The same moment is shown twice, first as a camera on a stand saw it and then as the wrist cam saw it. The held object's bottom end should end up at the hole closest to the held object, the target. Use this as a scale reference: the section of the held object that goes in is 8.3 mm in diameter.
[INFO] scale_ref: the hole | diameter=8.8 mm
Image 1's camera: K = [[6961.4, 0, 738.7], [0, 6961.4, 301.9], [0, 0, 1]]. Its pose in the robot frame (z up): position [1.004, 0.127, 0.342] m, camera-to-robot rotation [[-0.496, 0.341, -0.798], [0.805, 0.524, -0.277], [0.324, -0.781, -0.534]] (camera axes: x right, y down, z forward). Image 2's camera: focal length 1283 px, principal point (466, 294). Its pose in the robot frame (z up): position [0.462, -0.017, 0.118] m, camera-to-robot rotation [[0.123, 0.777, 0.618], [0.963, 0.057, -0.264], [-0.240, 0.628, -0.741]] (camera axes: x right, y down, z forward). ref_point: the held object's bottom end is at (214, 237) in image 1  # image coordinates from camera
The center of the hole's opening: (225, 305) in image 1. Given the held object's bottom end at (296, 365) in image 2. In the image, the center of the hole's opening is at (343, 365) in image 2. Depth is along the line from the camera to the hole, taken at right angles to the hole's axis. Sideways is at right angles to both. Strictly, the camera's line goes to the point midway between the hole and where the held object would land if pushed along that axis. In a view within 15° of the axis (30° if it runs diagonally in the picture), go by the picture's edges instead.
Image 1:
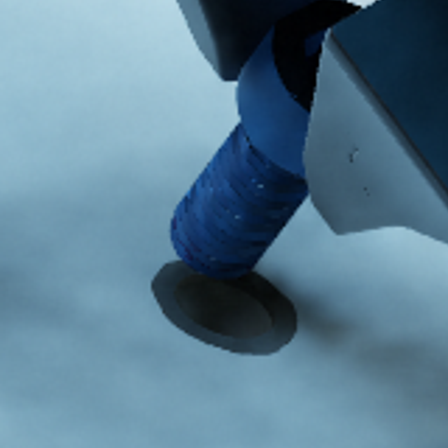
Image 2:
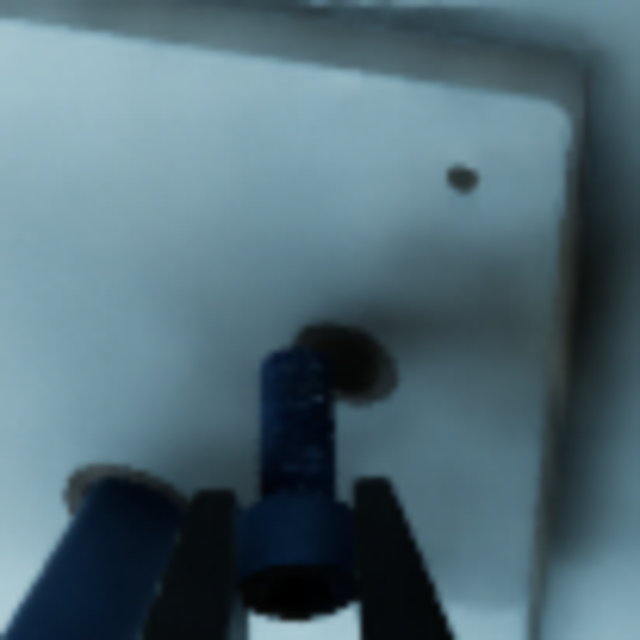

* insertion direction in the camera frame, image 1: [-0.32, 0.78, 0.53]
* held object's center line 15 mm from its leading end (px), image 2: (297, 479)
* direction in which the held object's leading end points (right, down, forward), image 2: [-0.09, -0.77, 0.63]
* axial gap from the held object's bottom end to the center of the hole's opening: 0.0033 m
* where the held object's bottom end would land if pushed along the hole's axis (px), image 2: (306, 346)
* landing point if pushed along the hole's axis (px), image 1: (203, 268)
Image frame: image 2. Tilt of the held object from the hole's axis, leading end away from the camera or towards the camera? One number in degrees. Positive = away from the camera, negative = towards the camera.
-3
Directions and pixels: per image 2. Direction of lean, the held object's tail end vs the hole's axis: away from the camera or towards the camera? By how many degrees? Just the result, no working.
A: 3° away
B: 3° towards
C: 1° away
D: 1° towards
A
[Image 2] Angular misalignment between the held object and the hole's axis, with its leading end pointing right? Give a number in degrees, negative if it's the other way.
-22
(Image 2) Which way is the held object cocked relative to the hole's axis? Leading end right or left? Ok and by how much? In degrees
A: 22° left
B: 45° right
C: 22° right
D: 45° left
A
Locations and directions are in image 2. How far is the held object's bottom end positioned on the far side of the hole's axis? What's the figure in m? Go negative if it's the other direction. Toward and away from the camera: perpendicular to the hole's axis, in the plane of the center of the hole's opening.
-0.0002
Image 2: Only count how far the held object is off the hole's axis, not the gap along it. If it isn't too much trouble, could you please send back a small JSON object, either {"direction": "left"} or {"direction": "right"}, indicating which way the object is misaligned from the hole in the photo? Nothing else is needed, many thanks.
{"direction": "left"}
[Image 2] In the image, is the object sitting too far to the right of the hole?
No
